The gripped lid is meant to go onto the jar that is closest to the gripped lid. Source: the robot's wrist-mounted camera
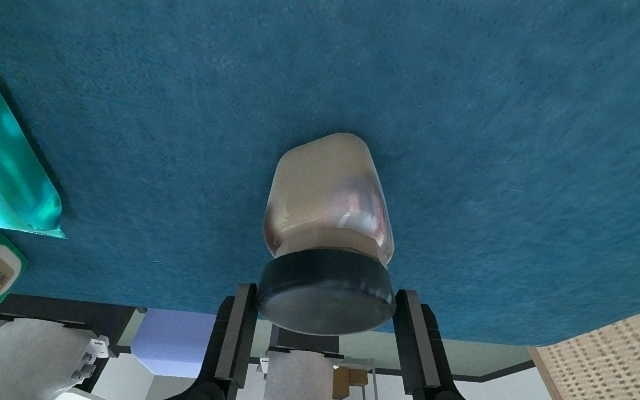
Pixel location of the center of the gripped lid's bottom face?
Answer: [325, 286]
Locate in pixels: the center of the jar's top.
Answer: [330, 278]
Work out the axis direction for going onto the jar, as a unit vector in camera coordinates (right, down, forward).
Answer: [0.03, -0.70, 0.71]
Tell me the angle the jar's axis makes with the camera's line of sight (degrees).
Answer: 62
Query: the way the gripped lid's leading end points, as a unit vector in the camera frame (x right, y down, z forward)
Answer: [0.03, -0.72, 0.70]
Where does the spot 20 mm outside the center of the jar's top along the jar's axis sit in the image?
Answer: [330, 316]
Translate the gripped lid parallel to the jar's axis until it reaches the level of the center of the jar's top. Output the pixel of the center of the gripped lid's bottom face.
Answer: [325, 273]
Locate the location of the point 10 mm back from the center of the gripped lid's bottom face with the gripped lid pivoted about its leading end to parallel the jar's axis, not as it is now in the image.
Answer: [325, 305]
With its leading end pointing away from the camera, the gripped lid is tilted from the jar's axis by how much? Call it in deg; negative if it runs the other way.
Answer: -1
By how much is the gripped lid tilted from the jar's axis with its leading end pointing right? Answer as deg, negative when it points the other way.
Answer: 0
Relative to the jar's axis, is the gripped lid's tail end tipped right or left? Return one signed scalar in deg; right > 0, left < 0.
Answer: 0
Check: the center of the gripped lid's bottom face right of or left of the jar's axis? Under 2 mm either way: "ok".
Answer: Left
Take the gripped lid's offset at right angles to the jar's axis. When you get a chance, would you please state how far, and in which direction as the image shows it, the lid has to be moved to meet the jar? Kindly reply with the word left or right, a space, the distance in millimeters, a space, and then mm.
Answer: right 2.4 mm
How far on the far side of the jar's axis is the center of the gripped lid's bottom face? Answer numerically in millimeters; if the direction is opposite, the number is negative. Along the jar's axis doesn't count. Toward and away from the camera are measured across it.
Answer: -5.3
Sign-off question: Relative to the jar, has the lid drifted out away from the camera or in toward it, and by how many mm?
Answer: In toward the camera, 5.3 mm
